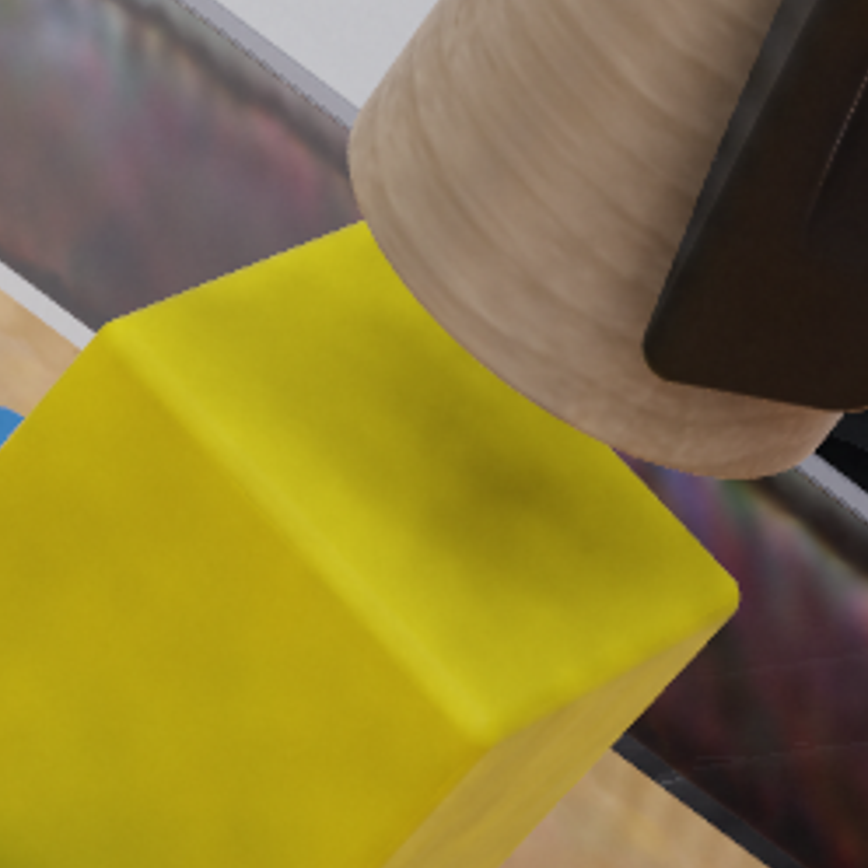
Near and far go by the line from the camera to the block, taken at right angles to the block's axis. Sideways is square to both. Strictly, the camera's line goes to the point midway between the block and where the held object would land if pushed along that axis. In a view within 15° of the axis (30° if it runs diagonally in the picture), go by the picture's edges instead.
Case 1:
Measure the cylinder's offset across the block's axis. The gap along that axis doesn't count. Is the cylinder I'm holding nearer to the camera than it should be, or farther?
It's farther than it should be.

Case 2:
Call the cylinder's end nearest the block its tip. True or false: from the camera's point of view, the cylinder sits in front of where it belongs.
False

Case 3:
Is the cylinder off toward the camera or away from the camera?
away from the camera

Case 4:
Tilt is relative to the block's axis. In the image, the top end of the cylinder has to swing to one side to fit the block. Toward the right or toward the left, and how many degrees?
Toward the right, 4°

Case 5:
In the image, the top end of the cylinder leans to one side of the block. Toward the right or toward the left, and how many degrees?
Toward the left, 4°

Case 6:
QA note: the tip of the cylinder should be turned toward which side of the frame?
Left
